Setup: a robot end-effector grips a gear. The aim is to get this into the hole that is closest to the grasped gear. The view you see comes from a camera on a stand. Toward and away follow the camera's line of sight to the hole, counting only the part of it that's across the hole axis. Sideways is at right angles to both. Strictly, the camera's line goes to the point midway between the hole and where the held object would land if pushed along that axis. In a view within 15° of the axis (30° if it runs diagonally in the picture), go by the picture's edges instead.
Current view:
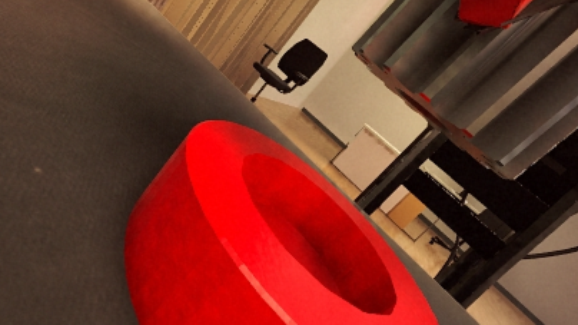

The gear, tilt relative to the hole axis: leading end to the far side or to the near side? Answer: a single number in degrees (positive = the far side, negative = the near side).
0

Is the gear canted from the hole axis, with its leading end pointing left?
yes

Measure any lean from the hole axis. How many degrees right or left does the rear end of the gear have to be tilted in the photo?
2° left.

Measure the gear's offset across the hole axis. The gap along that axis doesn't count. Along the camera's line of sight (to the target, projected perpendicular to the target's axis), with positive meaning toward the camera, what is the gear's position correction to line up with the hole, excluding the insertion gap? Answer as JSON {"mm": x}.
{"mm": 5.2}

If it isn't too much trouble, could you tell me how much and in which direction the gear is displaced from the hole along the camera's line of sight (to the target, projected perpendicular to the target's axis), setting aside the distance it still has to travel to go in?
5.2 mm away from the camera

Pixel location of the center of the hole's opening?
[318, 220]

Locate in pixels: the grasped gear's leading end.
[422, 110]

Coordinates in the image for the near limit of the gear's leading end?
[429, 102]

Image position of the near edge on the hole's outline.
[287, 252]

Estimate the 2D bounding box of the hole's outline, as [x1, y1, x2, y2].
[241, 153, 396, 315]

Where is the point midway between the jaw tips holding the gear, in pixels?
[463, 66]

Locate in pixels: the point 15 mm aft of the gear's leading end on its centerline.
[476, 58]

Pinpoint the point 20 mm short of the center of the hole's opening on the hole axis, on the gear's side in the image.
[378, 159]

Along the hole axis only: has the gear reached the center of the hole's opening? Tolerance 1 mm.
no

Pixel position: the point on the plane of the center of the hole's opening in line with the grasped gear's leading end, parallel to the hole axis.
[321, 213]

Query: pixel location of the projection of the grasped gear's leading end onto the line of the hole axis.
[425, 110]

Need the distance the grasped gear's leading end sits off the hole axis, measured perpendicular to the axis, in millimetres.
5.3
